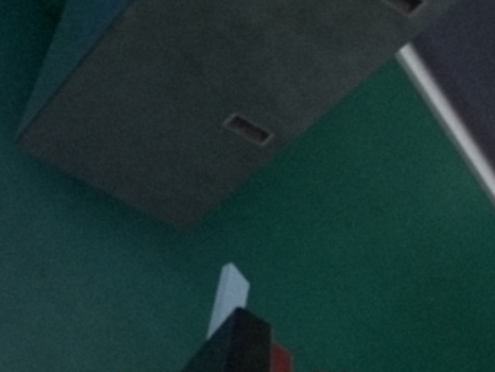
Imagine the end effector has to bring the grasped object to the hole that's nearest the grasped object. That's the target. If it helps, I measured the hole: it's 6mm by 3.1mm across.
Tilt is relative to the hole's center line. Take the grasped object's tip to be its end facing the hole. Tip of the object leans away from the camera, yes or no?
Yes

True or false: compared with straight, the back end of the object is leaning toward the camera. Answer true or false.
true

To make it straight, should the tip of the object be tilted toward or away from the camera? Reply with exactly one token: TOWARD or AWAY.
TOWARD

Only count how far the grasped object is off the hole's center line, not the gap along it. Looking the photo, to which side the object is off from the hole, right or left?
Right

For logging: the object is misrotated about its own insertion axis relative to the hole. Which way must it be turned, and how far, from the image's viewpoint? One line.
counterclockwise 21 degrees

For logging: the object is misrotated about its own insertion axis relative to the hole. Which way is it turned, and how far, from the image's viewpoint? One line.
clockwise 21 degrees

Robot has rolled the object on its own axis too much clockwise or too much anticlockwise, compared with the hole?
clockwise
